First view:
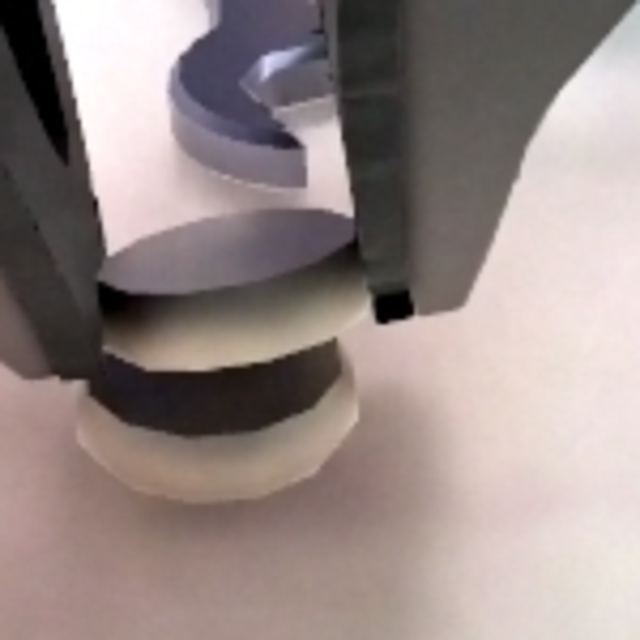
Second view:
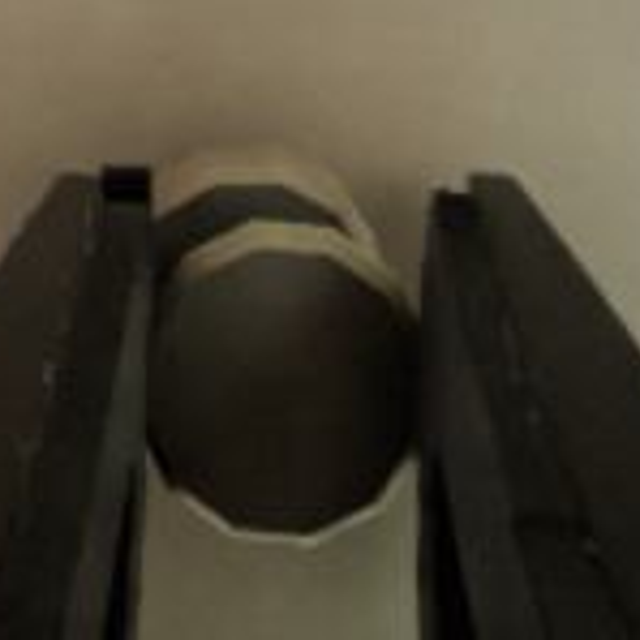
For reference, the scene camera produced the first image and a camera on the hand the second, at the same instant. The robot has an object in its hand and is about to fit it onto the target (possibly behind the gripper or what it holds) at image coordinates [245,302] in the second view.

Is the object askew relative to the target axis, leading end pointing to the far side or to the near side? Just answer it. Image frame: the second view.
far side
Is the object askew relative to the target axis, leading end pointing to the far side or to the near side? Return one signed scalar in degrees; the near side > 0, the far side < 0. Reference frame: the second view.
-16
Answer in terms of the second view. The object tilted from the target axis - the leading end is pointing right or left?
right
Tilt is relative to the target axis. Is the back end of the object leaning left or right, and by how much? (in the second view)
Left, 3°
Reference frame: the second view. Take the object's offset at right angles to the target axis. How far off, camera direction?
2.1 mm too far from the camera.
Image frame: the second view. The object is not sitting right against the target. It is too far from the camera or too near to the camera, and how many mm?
Too far from the camera, by 2.1 mm.
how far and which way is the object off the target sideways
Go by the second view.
1.2 mm right
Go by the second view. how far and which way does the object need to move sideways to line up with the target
1.2 mm left
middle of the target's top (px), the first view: (213, 365)
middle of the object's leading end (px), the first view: (242, 325)
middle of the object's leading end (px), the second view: (282, 365)
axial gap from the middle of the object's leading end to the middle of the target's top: 3.6 mm
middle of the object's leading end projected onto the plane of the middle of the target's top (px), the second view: (274, 331)
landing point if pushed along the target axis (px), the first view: (245, 380)
